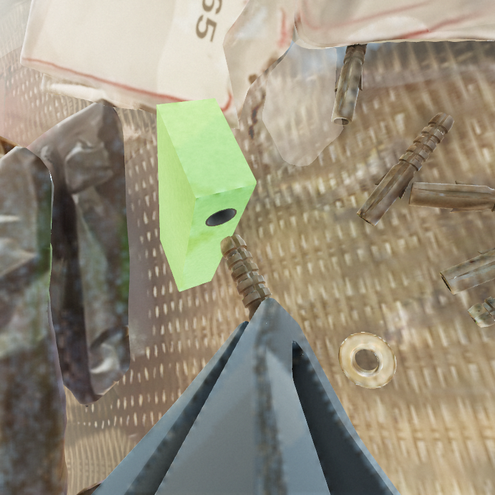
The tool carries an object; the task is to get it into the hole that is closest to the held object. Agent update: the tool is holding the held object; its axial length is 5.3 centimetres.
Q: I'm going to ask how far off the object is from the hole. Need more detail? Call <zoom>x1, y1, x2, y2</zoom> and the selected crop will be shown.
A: <zoom>150, 170, 300, 320</zoom>
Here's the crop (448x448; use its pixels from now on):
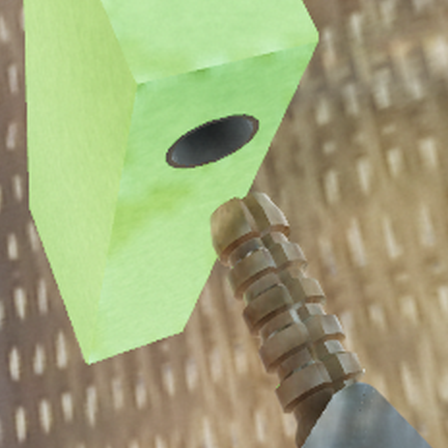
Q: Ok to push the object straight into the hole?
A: No. Tilt the object's back end 6° to the far side, pivoting on its leading end. Move the object 3 mm to the near side. Then slide it straight in.
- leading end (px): (237, 207)
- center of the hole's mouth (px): (212, 142)
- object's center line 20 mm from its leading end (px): (310, 362)
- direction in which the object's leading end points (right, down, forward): [-0.41, -0.83, 0.37]
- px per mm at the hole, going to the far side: 3.5
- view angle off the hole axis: 67°
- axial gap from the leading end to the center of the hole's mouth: 7 mm
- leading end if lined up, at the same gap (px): (237, 198)
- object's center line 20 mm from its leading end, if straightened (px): (307, 367)
